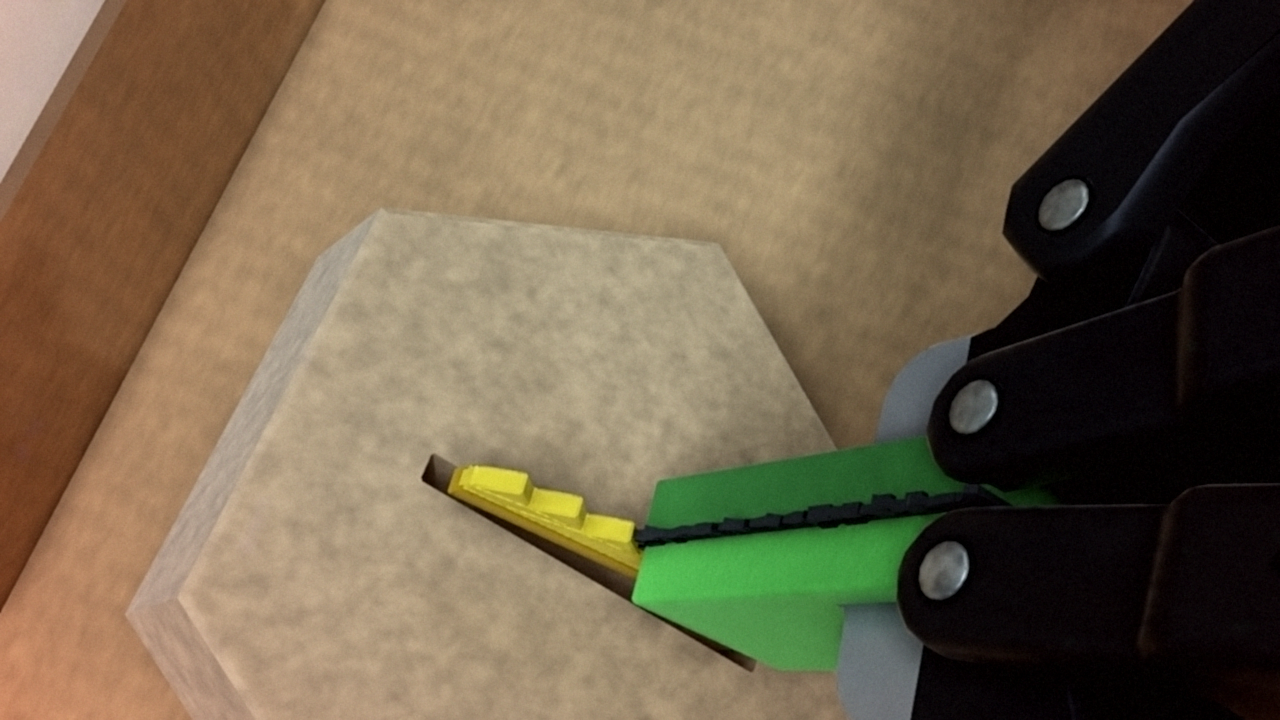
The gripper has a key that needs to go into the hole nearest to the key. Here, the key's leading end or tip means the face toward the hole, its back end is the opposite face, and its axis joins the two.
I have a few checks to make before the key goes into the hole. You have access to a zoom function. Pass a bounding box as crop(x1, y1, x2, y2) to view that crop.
crop(400, 150, 970, 720)
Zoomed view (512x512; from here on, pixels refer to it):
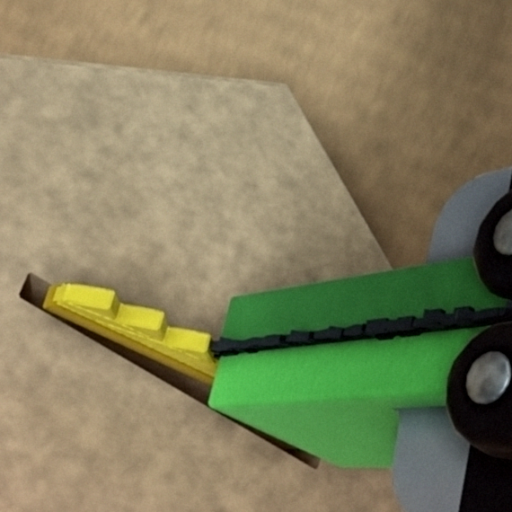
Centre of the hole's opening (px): (181, 376)
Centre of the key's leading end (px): (207, 372)
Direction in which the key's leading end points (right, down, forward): [-0.60, 0.18, 0.78]
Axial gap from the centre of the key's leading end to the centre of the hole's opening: 0.0067 m
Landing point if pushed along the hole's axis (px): (178, 378)

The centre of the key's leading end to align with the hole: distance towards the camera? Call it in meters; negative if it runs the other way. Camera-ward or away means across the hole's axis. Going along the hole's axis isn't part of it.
-0.0004

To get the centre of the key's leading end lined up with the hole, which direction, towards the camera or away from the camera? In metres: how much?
0.0004 m away

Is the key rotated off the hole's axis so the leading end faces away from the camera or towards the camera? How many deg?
1.8° towards

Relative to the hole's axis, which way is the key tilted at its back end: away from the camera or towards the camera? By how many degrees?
1.8° away

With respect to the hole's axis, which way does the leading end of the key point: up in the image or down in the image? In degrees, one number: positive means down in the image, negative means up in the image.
-3.4

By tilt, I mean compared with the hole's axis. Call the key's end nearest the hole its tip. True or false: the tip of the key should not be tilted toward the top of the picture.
True

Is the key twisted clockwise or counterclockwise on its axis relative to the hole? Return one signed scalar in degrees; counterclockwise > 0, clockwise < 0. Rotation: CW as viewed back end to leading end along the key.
6.4

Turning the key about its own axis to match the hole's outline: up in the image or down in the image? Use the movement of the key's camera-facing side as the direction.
Up
